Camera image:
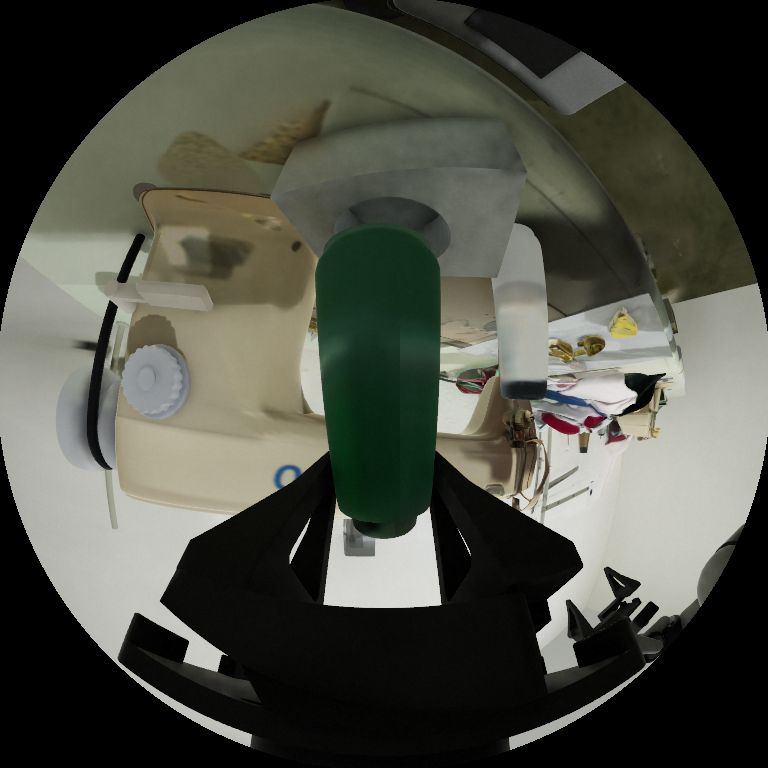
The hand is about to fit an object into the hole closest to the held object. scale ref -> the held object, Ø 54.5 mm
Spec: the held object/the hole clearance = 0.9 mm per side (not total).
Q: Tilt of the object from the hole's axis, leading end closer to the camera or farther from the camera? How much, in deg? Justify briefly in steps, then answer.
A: If it were straight, the object would be seen about 55° from end-on
It's seen about 59° from end-on
Its back end leans 59 - 55 = 4° farther from the camera, so its leading end points closer to the camera
Answer: closer, 4 degrees
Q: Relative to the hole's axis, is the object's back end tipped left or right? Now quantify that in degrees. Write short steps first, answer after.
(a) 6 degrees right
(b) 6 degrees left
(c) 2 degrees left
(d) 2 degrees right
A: Leading end at (377, 254)
50 mm back along its center line: (380, 362)
If it were straight, that would be at (368, 360)
The difference has a component of 12.0 px right
At about 2.5 px/mm, that's 12.0 / 2.5 = 4.8 mm
Its back end leans asin(4.8 / 50) = 6° that way, so its leading end points left
Answer: a
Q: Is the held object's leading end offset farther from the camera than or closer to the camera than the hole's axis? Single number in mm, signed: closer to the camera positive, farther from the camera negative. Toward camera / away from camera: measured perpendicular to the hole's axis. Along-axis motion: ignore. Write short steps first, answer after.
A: Leading end at (377, 254), hole at (392, 238)
Gap along the axis ≈ 12.7 mm
Pushed straight in, it lands at (379, 233)
Its miss has a component of 3.3 px closer to the camera
Scale that way ≈ 1.26 px/mm
Offset = 3.3 / 1.26 = 2.6 mm
Answer: 2.6
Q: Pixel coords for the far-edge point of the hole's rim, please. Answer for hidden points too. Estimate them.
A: (388, 268)
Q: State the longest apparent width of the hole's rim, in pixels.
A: 117 px
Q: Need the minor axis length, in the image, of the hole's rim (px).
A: 71 px
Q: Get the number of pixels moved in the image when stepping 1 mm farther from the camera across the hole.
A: 1.2
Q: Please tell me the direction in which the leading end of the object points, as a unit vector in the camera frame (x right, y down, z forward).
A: [-0.03, -1.00, 0.06]
